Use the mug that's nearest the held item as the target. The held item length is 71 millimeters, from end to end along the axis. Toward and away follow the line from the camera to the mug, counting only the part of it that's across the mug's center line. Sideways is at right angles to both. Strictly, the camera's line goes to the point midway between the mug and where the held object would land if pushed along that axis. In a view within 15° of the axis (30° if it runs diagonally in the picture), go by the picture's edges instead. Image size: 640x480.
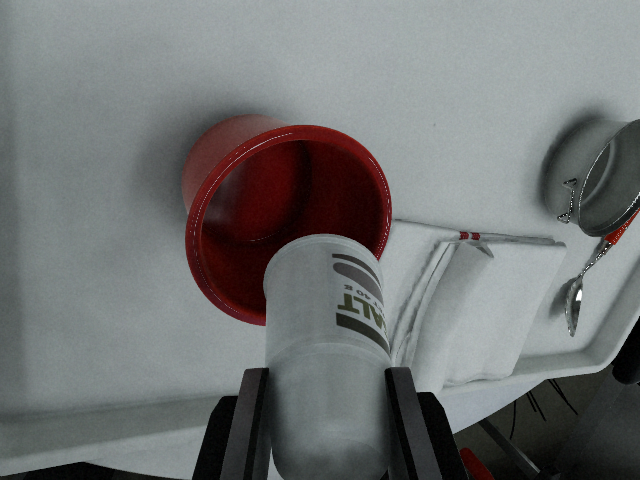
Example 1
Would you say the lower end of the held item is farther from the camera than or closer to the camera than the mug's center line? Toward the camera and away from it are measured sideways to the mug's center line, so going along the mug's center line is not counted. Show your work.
Leading end at (323, 284), mug at (299, 236)
Gap along the axis ≈ 23.4 mm
Pushed straight in, it lands at (301, 257)
Its miss has a component of 16.5 px farther from the camera
Scale that way ≈ 1.94 px/mm
Offset = 16.5 / 1.94 = 8.5 mm
So: Farther
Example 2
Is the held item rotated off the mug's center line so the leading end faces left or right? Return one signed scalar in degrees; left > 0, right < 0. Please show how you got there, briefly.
Leading end at (323, 284)
50 mm back along its center line: (326, 395)
If it were straight, that would be at (397, 372)
The difference has a component of 68.1 px left
At about 3.62 px/mm, that's 68.1 / 3.62 = 18.8 mm
Its back end leans asin(18.8 / 50) = 22° that way, so its leading end points right
So: -22
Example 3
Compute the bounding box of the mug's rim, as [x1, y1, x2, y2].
[198, 138, 383, 318]
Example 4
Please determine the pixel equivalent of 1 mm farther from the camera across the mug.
2.0
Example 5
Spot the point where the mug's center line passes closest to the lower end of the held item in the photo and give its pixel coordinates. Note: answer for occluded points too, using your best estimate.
(322, 261)
